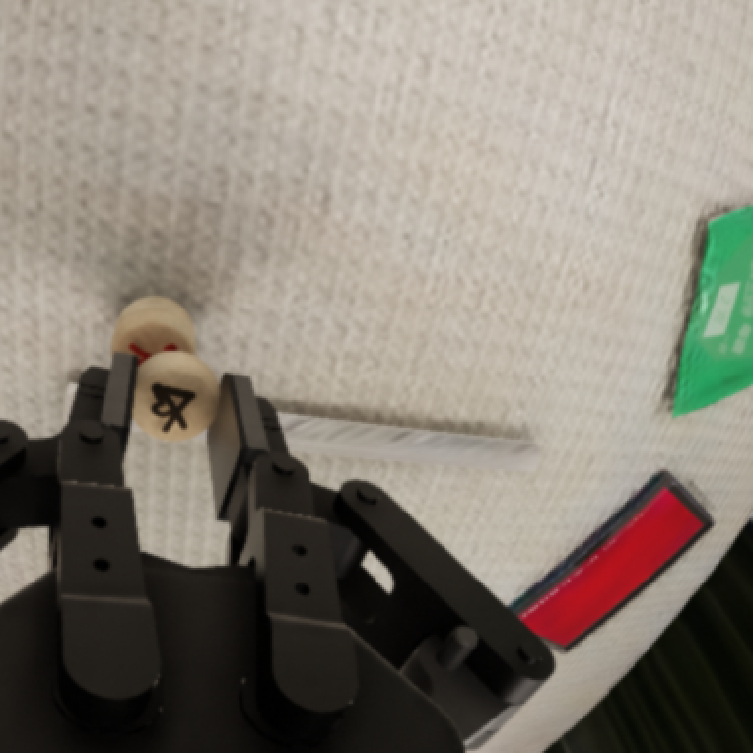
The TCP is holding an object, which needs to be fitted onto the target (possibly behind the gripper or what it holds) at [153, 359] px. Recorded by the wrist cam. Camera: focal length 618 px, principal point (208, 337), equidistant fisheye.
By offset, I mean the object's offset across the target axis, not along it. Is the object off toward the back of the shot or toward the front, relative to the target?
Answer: Toward the back
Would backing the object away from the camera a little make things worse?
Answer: Yes
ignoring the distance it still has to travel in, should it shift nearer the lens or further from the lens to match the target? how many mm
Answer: nearer the lens, 3.6 mm
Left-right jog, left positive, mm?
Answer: 6.0 mm
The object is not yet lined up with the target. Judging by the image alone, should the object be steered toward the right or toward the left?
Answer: Toward the left
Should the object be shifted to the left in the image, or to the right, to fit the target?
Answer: It should be shifted to the left.
